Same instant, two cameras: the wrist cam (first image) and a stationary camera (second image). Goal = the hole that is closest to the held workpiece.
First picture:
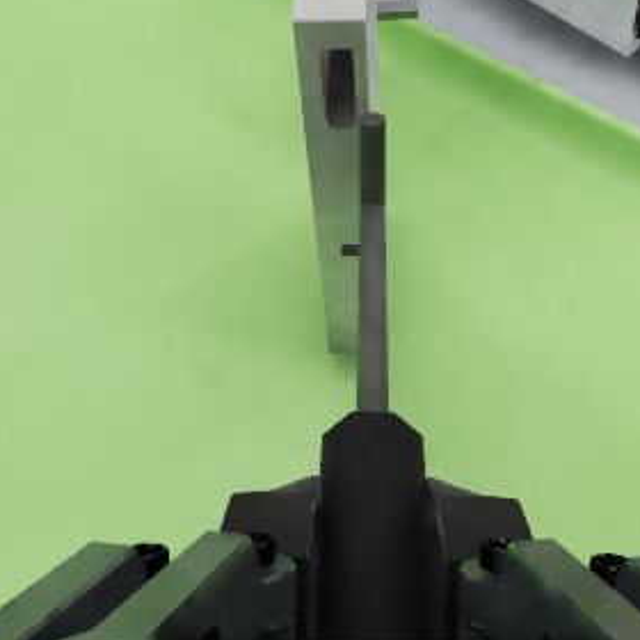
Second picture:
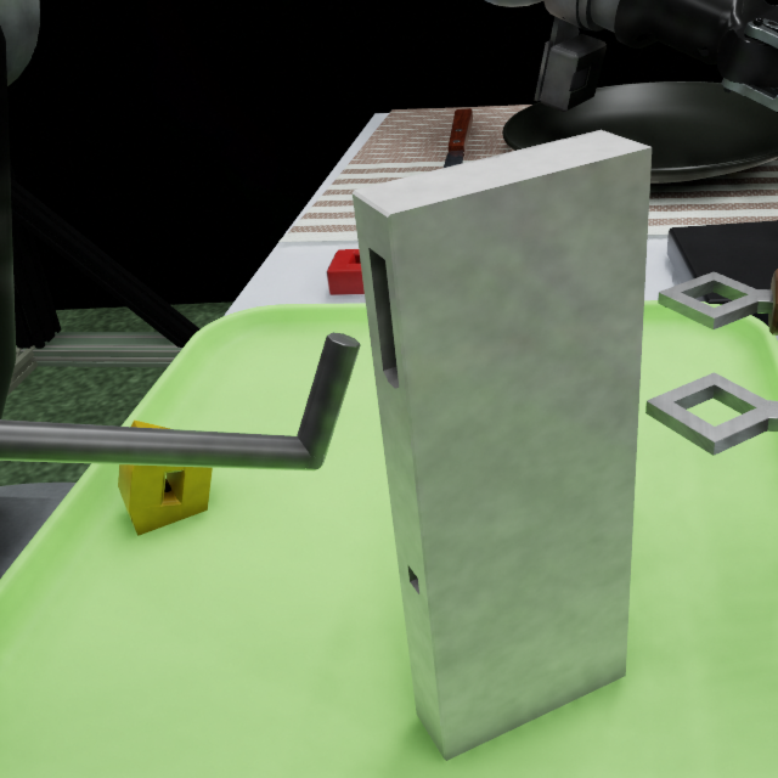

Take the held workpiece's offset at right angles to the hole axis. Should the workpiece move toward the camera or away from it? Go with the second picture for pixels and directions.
away
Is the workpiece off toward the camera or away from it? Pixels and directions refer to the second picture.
toward
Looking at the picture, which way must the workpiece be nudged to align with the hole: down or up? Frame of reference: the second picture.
Up
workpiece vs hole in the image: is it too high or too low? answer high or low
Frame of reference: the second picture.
low
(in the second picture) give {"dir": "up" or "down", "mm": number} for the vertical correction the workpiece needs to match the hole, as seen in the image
{"dir": "up", "mm": 12.7}
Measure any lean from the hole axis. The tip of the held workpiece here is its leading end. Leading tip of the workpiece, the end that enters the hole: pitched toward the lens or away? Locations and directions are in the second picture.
Away
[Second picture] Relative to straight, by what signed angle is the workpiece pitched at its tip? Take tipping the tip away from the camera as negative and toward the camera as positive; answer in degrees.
-14.6°
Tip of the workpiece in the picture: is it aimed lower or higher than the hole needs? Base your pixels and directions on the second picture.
lower
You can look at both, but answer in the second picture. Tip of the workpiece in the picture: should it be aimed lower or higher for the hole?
higher
